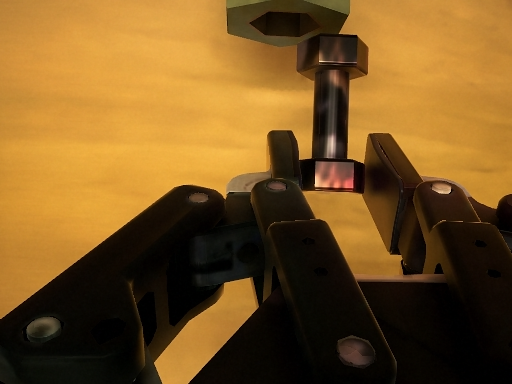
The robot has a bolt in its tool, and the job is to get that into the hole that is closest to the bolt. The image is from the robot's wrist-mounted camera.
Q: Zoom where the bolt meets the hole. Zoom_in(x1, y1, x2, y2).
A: zoom_in(180, 0, 480, 300)
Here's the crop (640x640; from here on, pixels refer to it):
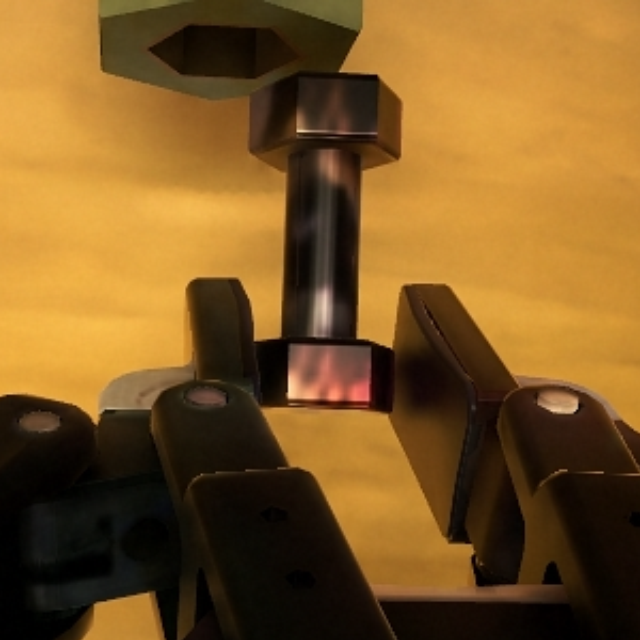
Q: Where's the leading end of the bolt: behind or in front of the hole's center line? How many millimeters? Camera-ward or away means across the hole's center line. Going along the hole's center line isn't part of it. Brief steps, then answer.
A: Leading end at [326, 89], hole at [224, 53]
Gap along the axis ≈ 6.7 mm
Pushed straight in, it lands at [328, 45]
Its miss has a component of 8.4 px toward the viewer
Scale that way ≈ 2.55 px/mm
Offset = 8.4 / 2.55 = 3.3 mm
So: 3.3 mm in front
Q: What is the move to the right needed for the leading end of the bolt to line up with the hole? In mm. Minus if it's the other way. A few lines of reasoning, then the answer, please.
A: Leading end at [326, 89], hole at [224, 53]
Gap along the axis ≈ 6.7 mm
Pushed straight in, it lands at [328, 45]
Its miss has a component of 103.7 px to the right
Scale that way ≈ 6.63 px/mm
Offset = 103.7 / 6.63 = 15.6 mm
So: -15.6
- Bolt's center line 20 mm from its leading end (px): [322, 222]
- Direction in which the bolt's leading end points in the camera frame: [0.04, -1.00, 0.05]
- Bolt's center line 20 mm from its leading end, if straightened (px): [322, 221]
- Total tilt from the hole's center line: 1°
